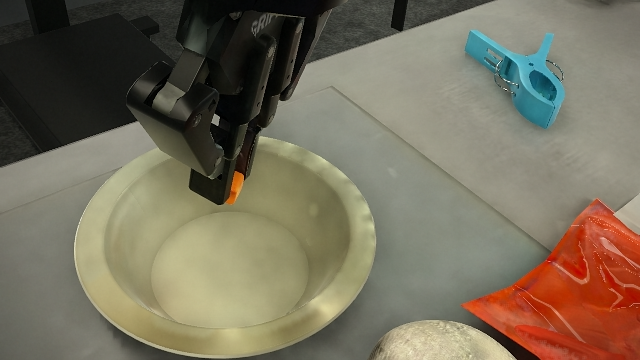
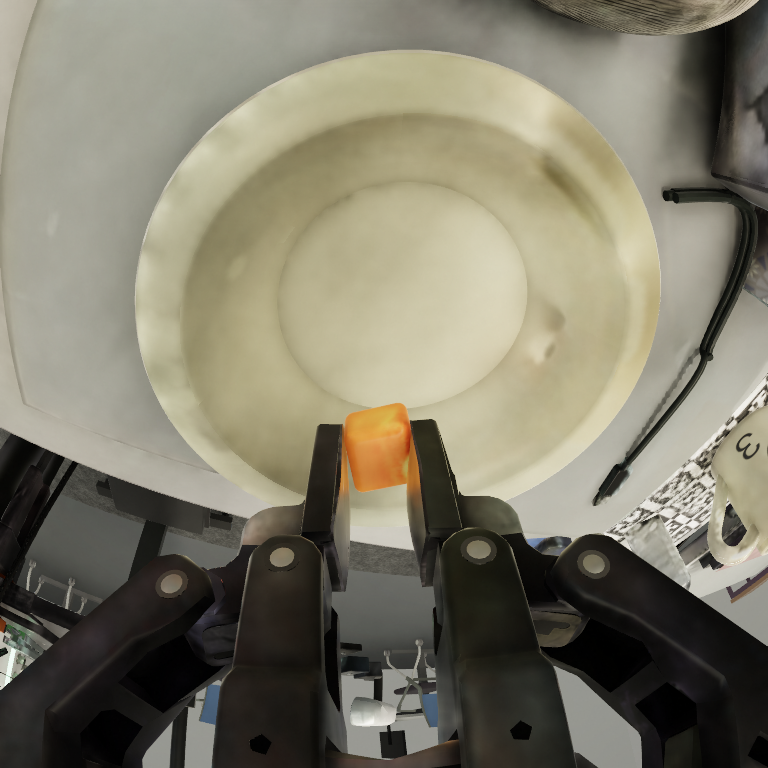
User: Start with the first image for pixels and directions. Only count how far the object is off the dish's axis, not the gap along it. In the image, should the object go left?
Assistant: No

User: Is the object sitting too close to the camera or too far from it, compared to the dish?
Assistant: Too far

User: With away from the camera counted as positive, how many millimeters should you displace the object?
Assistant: -17.5 mm

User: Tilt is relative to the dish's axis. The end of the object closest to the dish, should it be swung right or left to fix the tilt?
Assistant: It should be swung right.

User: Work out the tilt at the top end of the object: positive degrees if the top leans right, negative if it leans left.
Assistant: +5°
